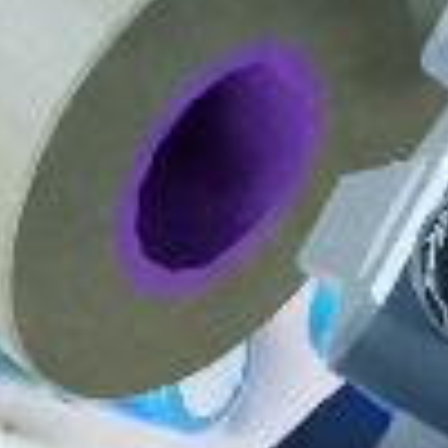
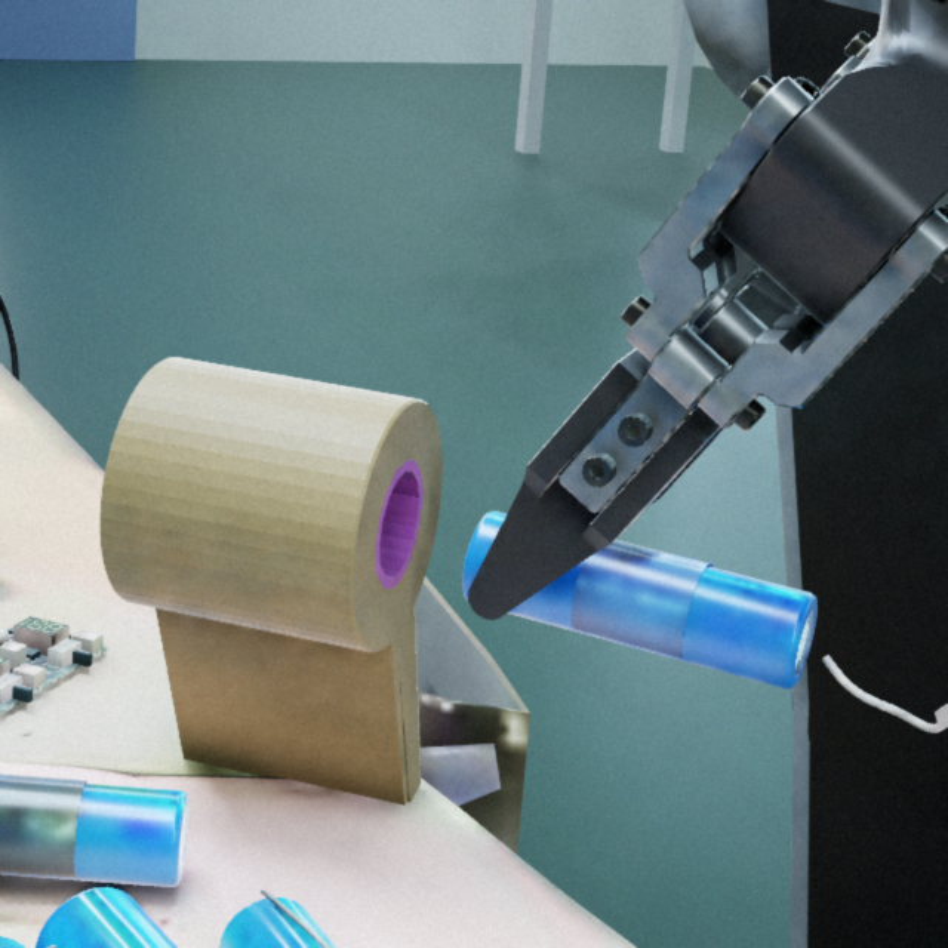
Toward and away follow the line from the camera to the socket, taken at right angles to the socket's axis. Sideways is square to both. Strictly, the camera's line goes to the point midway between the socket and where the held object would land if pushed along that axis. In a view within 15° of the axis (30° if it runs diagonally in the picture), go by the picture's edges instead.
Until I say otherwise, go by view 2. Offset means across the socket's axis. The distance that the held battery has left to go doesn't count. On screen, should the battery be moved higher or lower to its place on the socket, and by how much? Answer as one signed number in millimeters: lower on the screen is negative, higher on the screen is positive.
+2.7 mm
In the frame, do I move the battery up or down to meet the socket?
up
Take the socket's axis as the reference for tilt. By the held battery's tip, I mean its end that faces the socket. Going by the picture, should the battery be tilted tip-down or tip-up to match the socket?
tip-down
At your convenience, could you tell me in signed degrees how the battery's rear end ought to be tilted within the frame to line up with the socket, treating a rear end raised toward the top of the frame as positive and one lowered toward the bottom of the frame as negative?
+4°
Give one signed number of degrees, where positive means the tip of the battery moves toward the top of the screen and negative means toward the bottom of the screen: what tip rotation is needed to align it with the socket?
-4
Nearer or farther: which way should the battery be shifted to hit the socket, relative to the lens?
Nearer
